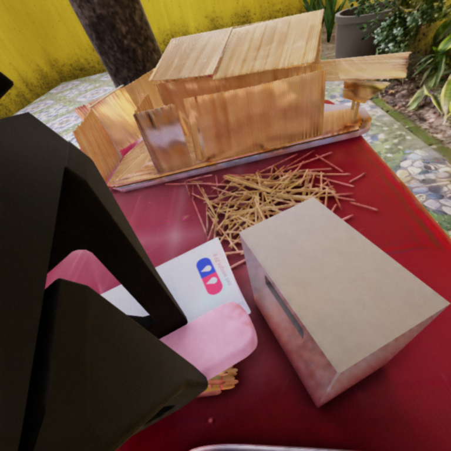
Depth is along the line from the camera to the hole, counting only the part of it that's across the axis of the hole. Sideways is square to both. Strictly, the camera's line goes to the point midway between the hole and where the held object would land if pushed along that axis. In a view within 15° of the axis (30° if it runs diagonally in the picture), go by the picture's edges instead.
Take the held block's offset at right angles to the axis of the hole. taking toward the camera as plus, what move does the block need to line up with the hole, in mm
+14 mm
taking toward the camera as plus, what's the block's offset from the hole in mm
-14 mm
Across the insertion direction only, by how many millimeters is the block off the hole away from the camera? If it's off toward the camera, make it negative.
+14 mm
